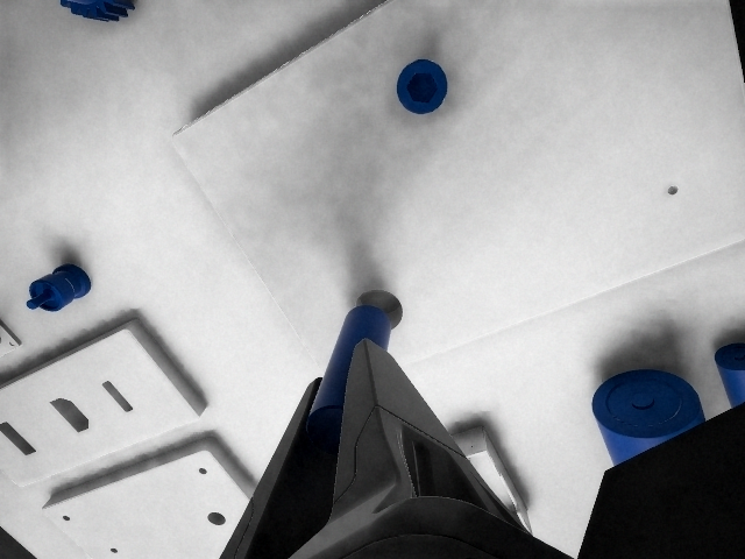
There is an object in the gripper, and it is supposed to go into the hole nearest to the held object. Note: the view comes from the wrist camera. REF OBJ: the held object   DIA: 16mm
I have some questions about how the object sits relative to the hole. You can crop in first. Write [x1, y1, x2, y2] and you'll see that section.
[250, 200, 460, 410]
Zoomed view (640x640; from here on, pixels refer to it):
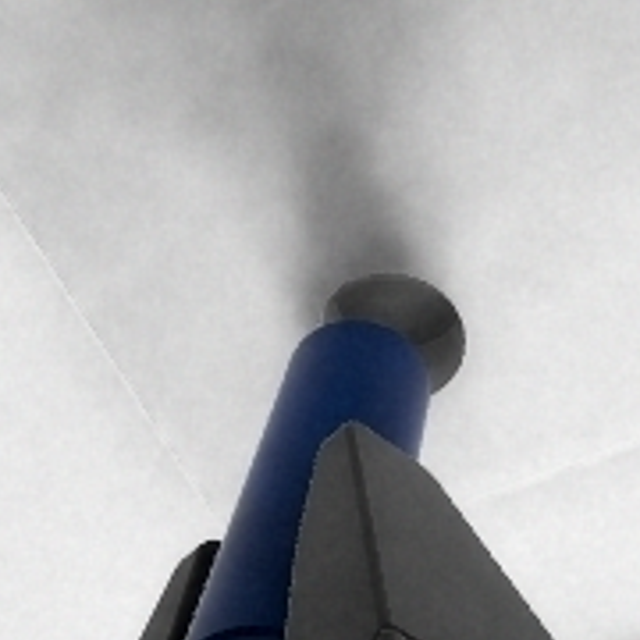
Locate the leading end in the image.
(359,381)
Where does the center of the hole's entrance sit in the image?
(390,340)
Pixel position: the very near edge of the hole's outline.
(403,274)
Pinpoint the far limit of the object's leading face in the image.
(348,441)
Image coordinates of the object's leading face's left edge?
(288,366)
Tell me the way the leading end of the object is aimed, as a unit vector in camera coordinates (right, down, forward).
[0.14, -0.43, 0.89]
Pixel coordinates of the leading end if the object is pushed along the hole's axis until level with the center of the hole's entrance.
(365,353)
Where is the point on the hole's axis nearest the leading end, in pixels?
(385,367)
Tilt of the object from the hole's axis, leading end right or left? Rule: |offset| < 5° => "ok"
ok
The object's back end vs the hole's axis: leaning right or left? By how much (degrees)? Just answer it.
2.1° left
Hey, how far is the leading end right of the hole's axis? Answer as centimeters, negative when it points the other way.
-0.3
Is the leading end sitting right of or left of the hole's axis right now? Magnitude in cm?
0.3 cm left
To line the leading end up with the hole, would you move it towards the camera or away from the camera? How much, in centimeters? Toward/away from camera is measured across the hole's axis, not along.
0.2 cm towards
